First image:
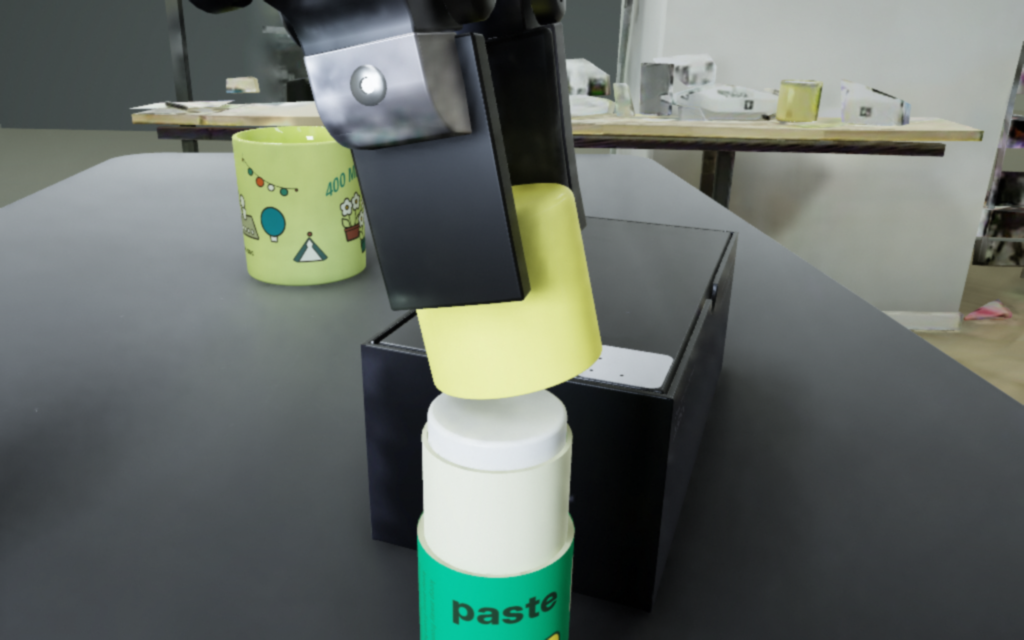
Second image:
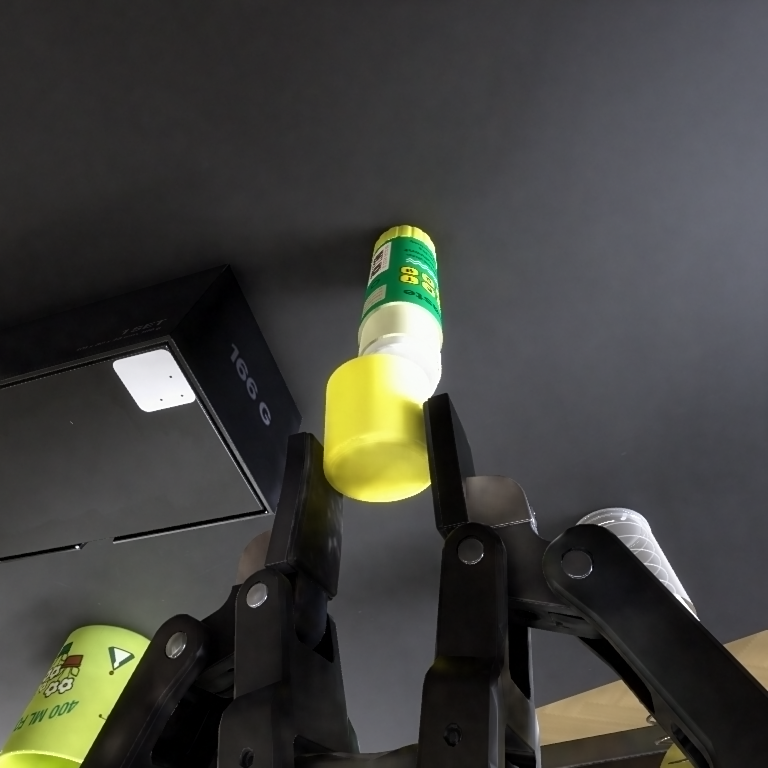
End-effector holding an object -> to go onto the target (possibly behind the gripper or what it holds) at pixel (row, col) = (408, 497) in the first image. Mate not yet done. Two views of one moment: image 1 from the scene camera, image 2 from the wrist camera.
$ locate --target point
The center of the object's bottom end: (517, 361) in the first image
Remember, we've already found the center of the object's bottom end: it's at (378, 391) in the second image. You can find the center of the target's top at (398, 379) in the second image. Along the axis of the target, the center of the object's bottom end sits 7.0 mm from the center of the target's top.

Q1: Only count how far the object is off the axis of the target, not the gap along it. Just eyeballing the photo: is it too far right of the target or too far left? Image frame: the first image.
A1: It's too far right.
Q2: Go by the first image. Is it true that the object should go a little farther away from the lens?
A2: No
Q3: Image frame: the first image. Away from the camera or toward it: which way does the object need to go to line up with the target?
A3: toward
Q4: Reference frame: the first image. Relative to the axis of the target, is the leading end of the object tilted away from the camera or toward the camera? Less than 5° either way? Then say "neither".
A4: neither
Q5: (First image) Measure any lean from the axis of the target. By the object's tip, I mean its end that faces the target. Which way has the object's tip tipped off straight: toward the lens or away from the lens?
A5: Toward the lens, by 3°.
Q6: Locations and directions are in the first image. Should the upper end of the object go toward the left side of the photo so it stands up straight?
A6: No
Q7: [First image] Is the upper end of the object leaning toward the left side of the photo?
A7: Yes
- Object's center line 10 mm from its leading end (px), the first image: (506, 309)
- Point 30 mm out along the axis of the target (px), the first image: (499, 244)
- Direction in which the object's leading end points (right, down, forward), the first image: [0.20, 0.93, 0.30]
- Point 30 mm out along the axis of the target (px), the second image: (395, 441)
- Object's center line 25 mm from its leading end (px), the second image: (381, 460)
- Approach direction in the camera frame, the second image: [0.05, -0.55, 0.83]
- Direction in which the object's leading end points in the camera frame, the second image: [-0.04, -0.71, 0.70]
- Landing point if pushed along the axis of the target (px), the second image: (379, 379)
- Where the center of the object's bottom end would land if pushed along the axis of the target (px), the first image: (516, 396)
